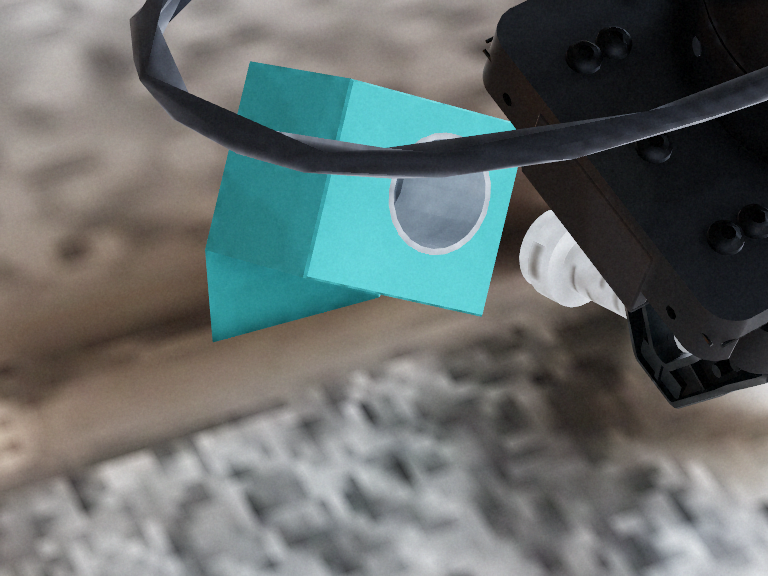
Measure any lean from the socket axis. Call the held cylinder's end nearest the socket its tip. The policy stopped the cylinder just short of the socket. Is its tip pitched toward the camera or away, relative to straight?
Its tip is pitched toward the camera.

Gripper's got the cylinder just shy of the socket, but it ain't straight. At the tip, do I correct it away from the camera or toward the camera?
Away

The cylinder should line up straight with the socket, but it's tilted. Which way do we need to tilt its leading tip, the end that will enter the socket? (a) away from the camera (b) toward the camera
a

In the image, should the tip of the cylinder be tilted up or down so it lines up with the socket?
down

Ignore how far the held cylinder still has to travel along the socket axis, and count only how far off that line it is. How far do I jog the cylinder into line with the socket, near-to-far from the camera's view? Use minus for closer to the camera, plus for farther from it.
-5.7 mm

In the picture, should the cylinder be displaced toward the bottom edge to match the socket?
No
